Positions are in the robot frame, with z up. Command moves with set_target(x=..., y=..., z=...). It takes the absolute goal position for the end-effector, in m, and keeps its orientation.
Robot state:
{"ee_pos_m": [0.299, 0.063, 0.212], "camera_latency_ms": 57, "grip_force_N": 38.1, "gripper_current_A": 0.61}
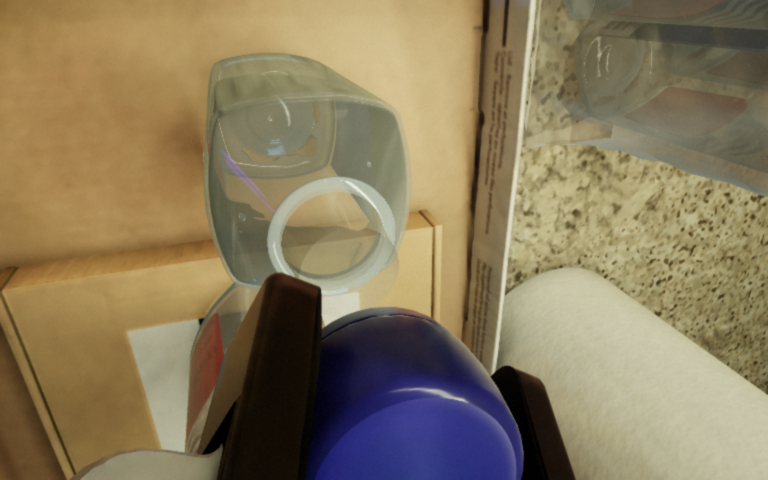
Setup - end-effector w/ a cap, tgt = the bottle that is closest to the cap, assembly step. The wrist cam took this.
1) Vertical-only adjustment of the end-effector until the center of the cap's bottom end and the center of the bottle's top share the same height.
set_target(x=0.299, y=0.063, z=0.176)

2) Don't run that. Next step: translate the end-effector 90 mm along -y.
set_target(x=0.299, y=-0.027, z=0.212)
